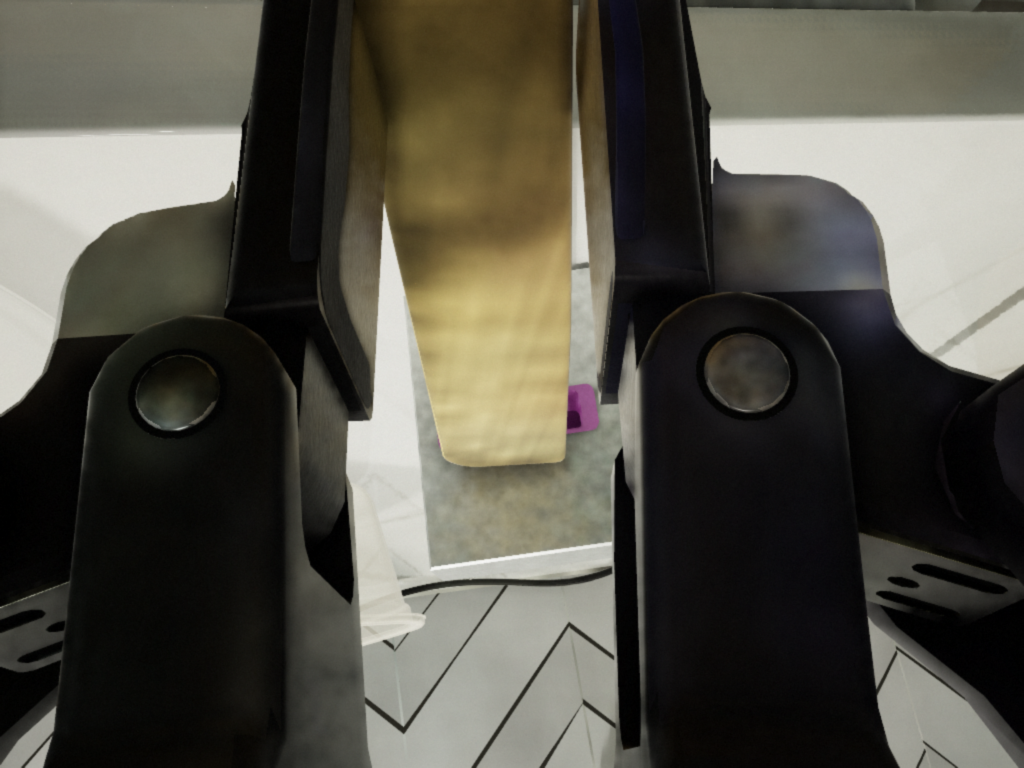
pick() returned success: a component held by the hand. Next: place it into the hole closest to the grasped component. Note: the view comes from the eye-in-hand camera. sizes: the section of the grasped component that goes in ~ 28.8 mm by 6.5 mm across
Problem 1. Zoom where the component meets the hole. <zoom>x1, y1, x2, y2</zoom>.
<zoom>370, 320, 650, 600</zoom>
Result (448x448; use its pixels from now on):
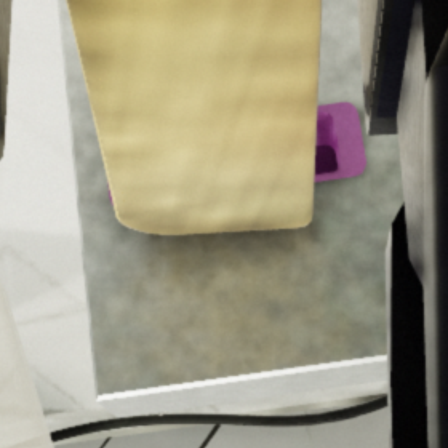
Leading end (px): [212, 214]
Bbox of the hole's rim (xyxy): [127, 110, 342, 201]
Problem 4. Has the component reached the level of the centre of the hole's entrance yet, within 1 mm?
Yes
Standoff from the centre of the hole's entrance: 0.8 mm
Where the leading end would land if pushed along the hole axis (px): [213, 216]
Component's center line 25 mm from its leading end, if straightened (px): [196, 168]
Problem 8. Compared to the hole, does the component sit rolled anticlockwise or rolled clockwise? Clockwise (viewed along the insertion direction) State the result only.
Clockwise
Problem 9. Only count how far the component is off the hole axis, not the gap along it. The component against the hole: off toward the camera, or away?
toward the camera
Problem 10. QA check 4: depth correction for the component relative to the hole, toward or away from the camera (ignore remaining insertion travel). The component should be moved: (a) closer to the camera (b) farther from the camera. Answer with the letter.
b
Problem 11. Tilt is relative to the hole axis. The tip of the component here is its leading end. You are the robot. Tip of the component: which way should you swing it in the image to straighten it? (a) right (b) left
a
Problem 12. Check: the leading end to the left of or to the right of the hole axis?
Left
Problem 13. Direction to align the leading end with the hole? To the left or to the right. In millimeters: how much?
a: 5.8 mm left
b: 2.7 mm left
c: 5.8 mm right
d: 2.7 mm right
c
